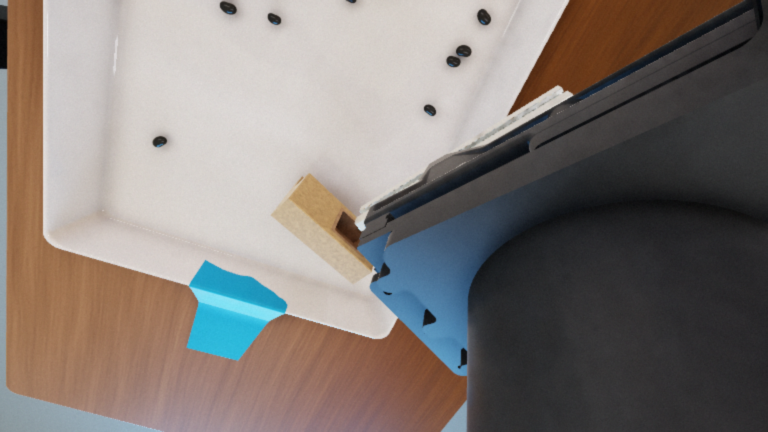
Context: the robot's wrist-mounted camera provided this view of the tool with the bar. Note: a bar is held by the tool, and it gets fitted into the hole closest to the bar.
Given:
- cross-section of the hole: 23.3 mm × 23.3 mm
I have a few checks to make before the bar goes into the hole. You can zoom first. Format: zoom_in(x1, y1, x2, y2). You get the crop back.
zoom_in(310, 160, 420, 270)
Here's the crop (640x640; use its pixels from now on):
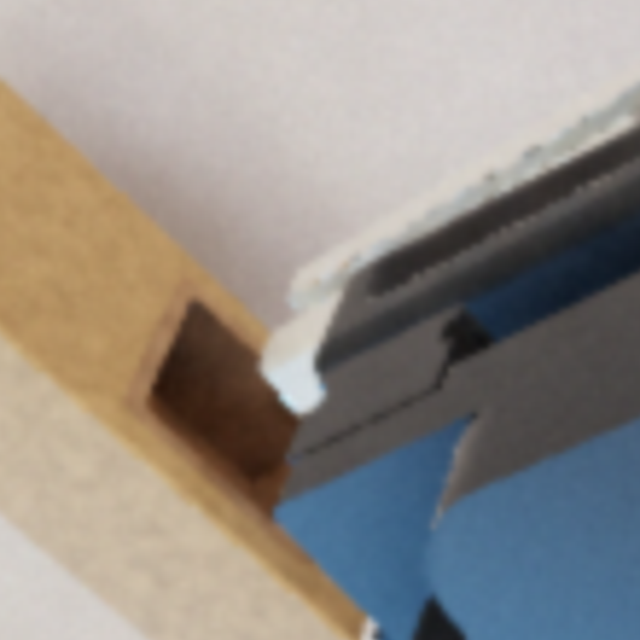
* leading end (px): [338, 382]
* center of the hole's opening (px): [244, 416]
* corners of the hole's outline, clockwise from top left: [193, 294], [333, 425], [299, 545], [143, 405]
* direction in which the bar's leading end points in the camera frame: [-0.78, 0.45, 0.44]
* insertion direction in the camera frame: [-0.73, 0.54, 0.42]
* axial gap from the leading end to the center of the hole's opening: 1.4 cm
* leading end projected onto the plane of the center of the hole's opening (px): [249, 448]

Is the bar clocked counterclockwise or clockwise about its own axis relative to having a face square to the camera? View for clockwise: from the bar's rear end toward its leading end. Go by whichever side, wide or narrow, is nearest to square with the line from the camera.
counterclockwise

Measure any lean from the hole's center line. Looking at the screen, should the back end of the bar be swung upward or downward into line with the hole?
upward

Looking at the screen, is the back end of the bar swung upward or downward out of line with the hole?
downward

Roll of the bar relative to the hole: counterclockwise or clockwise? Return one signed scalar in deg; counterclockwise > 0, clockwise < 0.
0.0

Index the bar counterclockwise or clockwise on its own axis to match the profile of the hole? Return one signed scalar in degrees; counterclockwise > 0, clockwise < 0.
0.0
